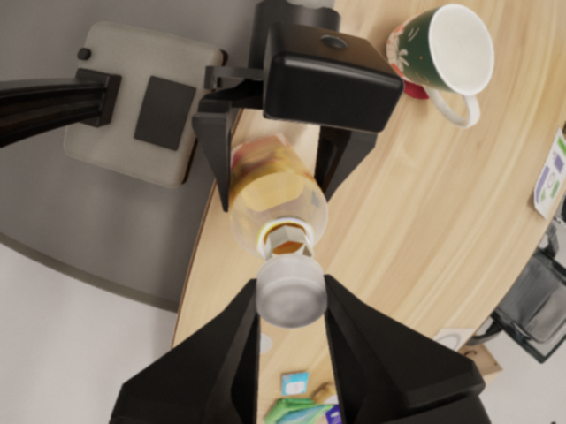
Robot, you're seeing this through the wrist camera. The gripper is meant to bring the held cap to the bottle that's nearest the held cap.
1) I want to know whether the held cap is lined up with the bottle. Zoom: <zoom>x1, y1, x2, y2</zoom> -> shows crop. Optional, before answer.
<zoom>250, 200, 370, 320</zoom>
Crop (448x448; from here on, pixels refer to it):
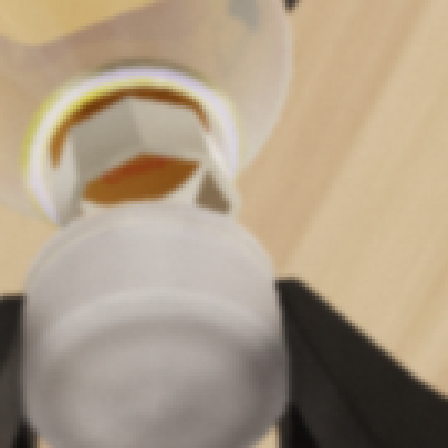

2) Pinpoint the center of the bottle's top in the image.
(151, 220)

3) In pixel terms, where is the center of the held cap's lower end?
(150, 304)

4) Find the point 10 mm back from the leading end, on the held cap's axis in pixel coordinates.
(154, 362)

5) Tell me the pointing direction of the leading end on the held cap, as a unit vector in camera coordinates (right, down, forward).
[-0.02, -0.42, 0.91]

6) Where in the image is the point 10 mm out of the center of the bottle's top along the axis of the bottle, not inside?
(164, 266)

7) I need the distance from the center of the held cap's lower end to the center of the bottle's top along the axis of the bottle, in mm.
16.7 mm

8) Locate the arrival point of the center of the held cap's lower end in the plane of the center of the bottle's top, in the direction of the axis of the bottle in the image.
(130, 223)

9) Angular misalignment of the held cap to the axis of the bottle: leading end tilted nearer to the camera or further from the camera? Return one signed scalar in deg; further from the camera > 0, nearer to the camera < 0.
2

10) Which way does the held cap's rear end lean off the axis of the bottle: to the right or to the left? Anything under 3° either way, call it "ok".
left
